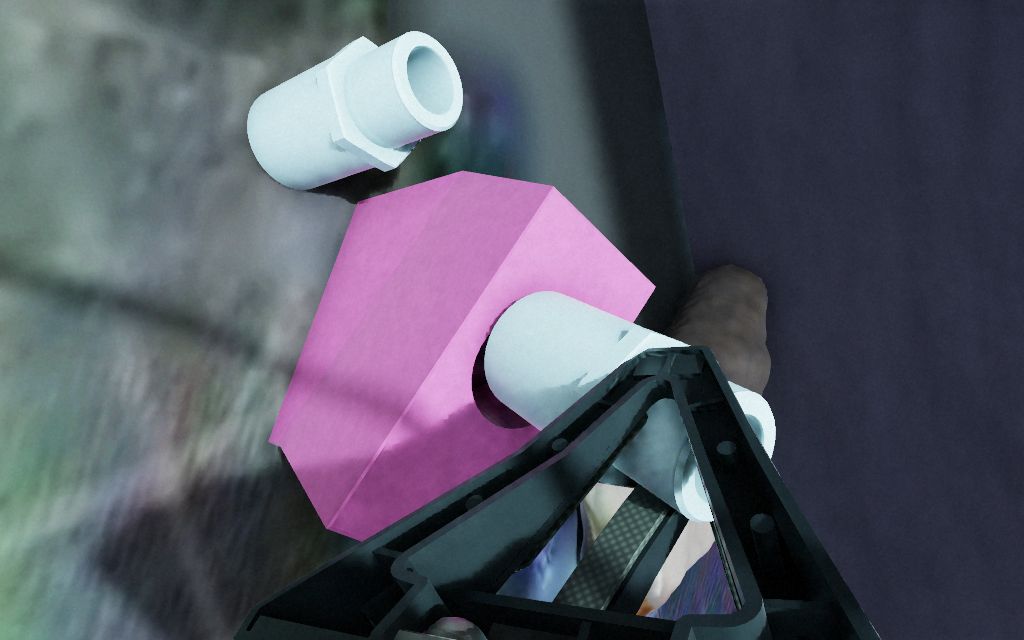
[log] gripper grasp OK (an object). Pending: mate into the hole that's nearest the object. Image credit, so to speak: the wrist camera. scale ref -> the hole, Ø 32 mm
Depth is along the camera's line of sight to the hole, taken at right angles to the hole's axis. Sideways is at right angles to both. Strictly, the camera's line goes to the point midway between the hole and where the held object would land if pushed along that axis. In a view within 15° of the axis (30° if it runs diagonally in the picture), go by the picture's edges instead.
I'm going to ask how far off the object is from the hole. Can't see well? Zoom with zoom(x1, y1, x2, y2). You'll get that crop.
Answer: zoom(380, 130, 740, 490)
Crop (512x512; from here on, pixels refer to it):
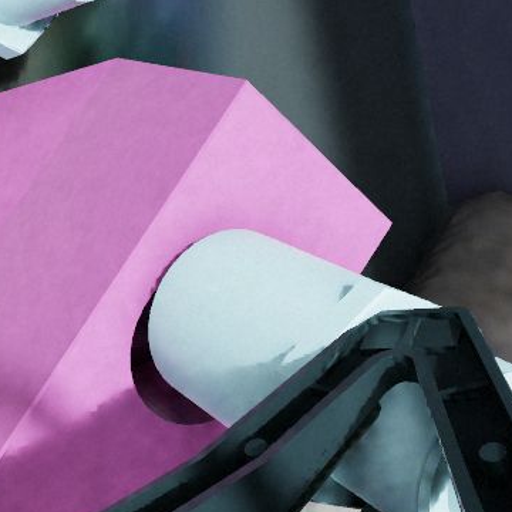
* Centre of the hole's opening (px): (209, 341)
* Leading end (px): (224, 314)
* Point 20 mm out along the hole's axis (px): (276, 382)
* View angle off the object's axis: 40 deg
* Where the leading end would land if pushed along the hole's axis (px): (216, 310)
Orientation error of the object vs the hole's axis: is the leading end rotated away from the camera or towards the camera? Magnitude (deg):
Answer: 0 deg
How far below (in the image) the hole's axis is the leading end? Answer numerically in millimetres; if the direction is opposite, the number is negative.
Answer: -6
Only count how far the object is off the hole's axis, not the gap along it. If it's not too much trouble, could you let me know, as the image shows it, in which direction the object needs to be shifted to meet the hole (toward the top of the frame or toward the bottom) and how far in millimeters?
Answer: Toward the bottom of the frame, 6 mm
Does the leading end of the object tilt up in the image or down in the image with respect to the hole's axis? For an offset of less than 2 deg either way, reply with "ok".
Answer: ok
